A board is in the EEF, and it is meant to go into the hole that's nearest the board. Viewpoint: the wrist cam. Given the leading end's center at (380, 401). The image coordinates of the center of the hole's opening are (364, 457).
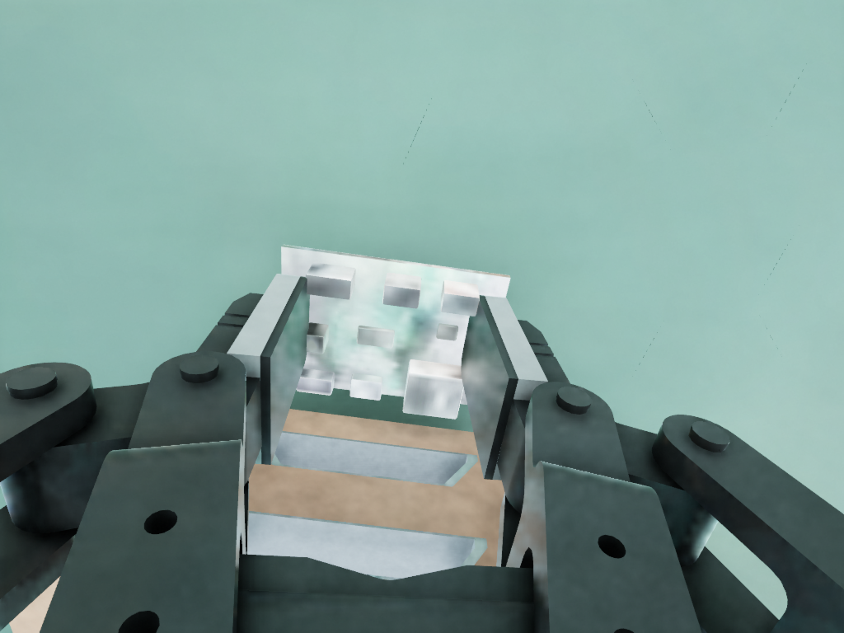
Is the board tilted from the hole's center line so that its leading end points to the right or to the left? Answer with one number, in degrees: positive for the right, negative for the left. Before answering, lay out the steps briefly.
Leading end at (380, 401)
30 mm back along its center line: (392, 300)
If it were straight, that would be at (393, 297)
The difference has a component of 0.9 px to the left
At about 4.33 px/mm, that's 0.9 / 4.33 = 0.2 mm
Its back end leans asin(0.2 / 30) = 0° that way
Answer: 0
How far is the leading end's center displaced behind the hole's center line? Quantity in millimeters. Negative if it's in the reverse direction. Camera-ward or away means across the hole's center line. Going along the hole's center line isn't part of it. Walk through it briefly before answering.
Leading end at (380, 401), hole at (364, 457)
Gap along the axis ≈ 16.5 mm
Pushed straight in, it lands at (374, 449)
Its miss has a component of 9.3 px away from the viewer
Scale that way ≈ 2.6 px/mm
Offset = 9.3 / 2.6 = 3.6 mm
Answer: 3.6
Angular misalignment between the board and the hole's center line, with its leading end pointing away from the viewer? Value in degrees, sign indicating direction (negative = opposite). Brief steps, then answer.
If it were straight, the board would be seen about 53° from end-on
It's seen about 50° from end-on
Its back end leans 53 - 50 = 3° toward the viewer, so its leading end points away from the viewer
Answer: 3
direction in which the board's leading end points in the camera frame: [-0.13, 0.86, 0.50]
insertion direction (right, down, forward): [-0.14, 0.88, 0.45]
